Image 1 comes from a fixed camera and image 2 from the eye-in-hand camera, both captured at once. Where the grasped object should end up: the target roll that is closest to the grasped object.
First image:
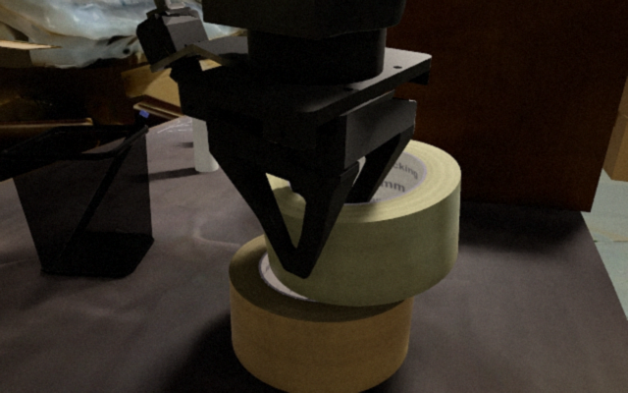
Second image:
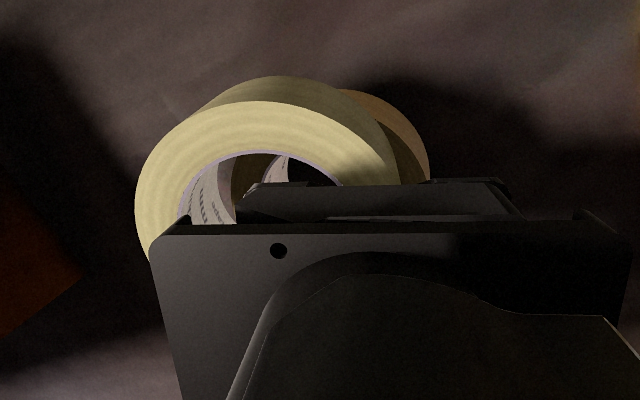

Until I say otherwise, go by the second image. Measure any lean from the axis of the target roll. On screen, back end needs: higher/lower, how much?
Higher, 2.8°

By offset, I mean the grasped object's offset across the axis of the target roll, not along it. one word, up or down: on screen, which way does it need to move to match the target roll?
down

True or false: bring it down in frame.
True

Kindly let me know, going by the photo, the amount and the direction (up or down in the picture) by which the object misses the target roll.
Up, 15.4 mm

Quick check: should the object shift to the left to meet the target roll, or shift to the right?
It should shift to the right.

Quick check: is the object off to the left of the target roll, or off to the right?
It's off to the left.

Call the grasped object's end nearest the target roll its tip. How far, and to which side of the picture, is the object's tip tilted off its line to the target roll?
8.5° to the left

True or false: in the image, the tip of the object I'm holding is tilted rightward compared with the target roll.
False
